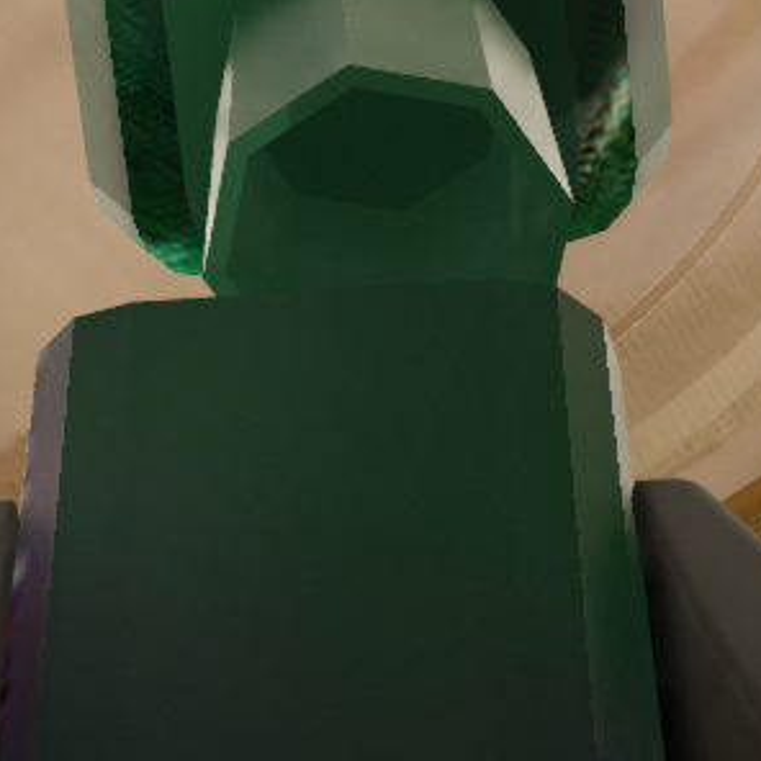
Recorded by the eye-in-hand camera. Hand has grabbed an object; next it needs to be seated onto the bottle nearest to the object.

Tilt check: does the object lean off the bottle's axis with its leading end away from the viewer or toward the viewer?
Toward
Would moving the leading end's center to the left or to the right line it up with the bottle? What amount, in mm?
Right, 4 mm
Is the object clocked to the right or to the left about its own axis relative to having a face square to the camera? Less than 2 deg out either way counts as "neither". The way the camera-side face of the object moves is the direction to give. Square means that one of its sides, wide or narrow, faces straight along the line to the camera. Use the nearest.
Left
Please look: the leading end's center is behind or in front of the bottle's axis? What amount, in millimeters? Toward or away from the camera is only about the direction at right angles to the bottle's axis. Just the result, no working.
Behind, 3 mm
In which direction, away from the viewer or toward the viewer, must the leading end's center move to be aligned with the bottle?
Toward
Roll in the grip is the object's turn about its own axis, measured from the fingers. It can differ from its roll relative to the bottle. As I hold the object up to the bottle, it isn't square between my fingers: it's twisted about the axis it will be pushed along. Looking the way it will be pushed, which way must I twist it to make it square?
Clockwise
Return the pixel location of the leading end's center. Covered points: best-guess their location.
(337, 508)
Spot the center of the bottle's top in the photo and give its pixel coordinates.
(387, 241)
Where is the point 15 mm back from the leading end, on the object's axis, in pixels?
(339, 738)
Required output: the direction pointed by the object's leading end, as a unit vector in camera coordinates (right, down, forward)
[0.02, -0.44, 0.90]
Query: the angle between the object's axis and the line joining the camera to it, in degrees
44 deg
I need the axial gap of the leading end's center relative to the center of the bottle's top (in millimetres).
26 mm
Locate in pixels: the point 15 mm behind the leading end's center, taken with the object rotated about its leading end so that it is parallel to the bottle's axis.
(343, 674)
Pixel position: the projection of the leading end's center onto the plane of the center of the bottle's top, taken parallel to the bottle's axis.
(329, 295)
